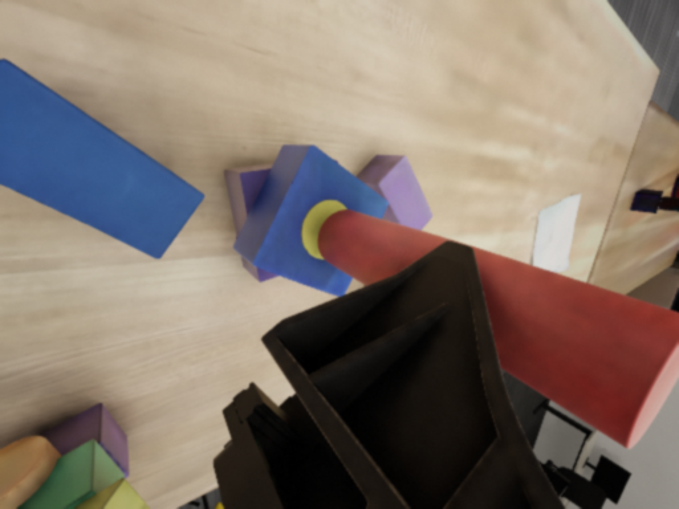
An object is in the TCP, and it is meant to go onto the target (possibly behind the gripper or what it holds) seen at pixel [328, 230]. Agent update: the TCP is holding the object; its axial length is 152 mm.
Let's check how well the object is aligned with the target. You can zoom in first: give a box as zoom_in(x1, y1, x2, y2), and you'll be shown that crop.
zoom_in(250, 100, 570, 420)
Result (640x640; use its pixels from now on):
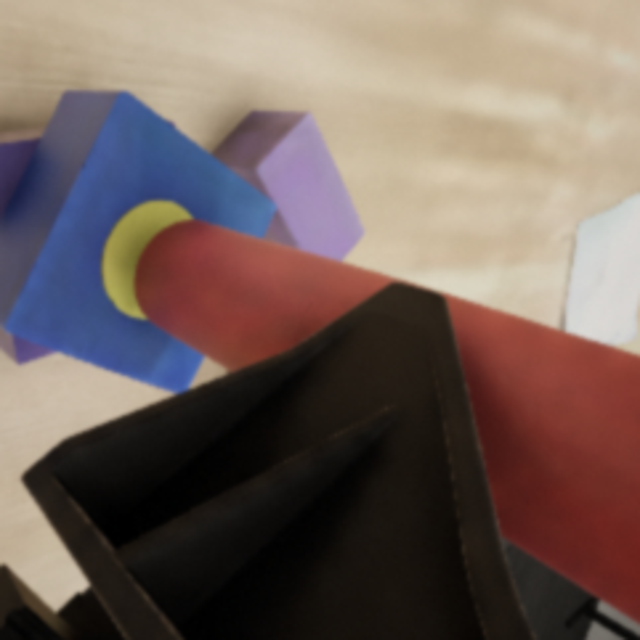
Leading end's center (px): (185, 275)
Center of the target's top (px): (156, 261)
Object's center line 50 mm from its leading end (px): (288, 323)
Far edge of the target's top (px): (199, 279)
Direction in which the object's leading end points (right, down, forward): [-0.52, -0.29, 0.80]
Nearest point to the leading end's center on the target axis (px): (161, 263)
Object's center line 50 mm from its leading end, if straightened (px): (296, 321)
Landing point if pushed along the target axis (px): (179, 273)

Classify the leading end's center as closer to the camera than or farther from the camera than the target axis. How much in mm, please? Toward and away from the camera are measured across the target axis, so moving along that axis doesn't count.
Farther, 10.7 mm

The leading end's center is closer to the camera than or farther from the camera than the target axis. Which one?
Farther

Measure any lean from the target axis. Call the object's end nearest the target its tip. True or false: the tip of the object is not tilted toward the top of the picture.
False

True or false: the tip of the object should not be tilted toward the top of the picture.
True

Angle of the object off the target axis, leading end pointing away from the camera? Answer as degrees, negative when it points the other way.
+3

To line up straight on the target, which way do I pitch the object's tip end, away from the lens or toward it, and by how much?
Toward the lens, 3°
